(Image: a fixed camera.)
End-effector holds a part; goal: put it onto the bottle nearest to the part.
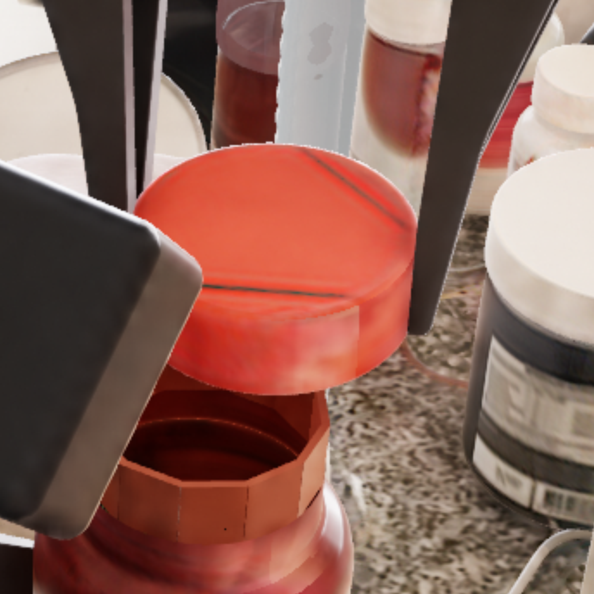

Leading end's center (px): (271, 303)
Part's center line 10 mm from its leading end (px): (272, 255)
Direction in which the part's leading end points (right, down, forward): [0.01, 0.74, 0.67]
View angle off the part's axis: 51 degrees
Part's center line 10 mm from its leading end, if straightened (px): (275, 254)

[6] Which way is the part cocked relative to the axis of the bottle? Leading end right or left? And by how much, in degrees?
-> 3 degrees right

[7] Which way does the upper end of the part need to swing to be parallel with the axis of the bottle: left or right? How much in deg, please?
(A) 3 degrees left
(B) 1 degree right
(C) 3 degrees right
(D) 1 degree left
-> C

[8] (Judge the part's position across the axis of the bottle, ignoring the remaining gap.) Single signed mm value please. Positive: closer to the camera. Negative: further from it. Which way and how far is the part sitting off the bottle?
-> -10.6

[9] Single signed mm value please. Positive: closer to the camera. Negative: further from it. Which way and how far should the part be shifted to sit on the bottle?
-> 10.6

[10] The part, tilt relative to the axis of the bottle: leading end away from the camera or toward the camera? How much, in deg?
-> 1 degree away
